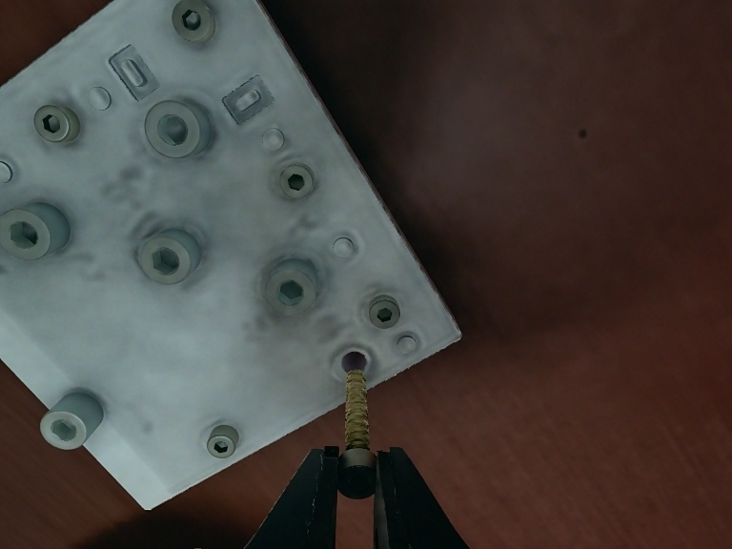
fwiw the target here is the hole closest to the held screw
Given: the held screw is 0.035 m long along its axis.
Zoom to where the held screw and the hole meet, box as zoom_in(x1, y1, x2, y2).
zoom_in(260, 280, 460, 480)
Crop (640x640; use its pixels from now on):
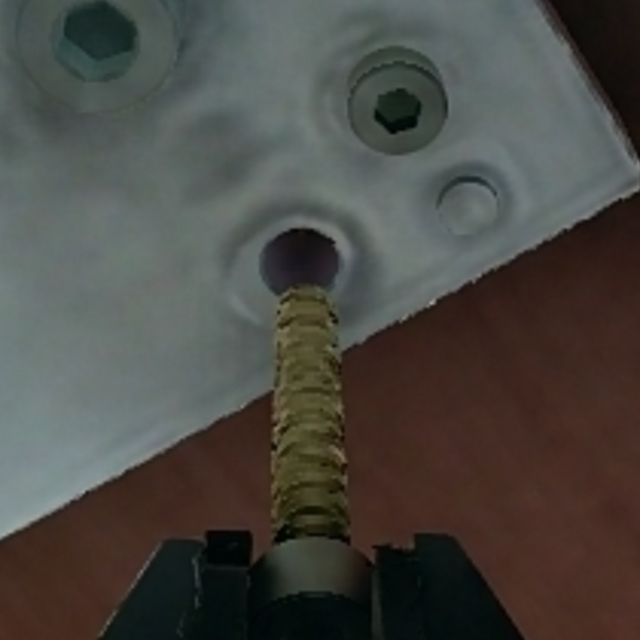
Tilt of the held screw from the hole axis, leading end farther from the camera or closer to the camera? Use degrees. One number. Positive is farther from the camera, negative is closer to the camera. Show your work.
If it were straight, the held screw would be seen about 30° from end-on
It's seen about 34° from end-on
Its tail end leans 34 - 30 = 4° farther from the camera, so its leading end points closer to the camera
Answer: -4
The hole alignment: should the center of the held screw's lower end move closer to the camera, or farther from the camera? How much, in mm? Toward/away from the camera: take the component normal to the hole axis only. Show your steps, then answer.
Leading end at [305, 304], hole at [301, 264]
Gap along the axis ≈ 12.3 mm
Pushed straight in, it lands at [307, 230]
Its miss has a component of 34.0 px closer to the camera
Scale that way ≈ 10.52 px/mm
Offset = 34.0 / 10.52 = 3.2 mm
Answer: 3.2 mm farther
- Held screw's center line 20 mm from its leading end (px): [309, 476]
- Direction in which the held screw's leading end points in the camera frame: [-0.03, -0.38, 0.93]
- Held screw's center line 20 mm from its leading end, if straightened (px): [303, 460]
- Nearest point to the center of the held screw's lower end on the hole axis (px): [299, 341]
